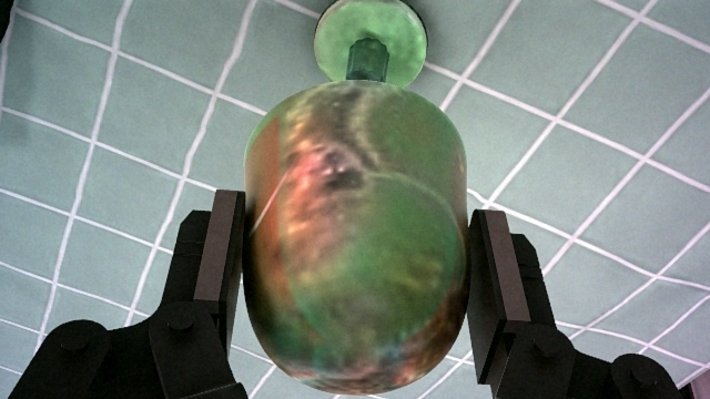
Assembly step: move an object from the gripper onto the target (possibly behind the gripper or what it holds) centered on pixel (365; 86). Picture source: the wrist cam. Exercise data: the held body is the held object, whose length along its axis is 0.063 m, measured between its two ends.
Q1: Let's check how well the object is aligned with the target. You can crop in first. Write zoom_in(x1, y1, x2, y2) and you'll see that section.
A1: zoom_in(200, 20, 550, 370)
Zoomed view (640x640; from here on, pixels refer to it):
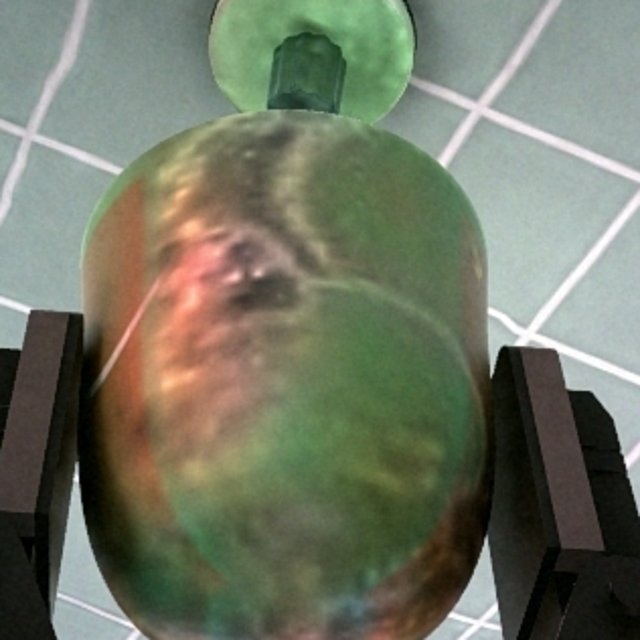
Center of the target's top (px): (301, 121)
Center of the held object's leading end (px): (284, 273)
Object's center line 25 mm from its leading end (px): (285, 393)
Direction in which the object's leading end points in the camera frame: [0.00, -0.68, 0.73]
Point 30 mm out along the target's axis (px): (287, 224)
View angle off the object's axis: 41 degrees
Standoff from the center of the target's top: 47 mm
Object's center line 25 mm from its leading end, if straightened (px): (268, 389)
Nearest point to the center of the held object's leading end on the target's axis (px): (278, 290)
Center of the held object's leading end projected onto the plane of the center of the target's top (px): (307, 104)
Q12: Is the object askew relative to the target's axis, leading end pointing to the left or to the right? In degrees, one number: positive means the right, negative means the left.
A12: -5
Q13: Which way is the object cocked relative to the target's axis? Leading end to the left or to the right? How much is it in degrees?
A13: 5 degrees left
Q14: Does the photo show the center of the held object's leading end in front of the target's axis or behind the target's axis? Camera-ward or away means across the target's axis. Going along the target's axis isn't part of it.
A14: In front
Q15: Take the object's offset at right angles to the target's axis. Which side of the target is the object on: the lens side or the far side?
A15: the lens side
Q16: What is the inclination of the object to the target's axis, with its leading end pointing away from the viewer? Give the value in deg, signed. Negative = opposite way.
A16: -1
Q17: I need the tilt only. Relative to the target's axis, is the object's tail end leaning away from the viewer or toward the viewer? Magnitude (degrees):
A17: 1 degree away
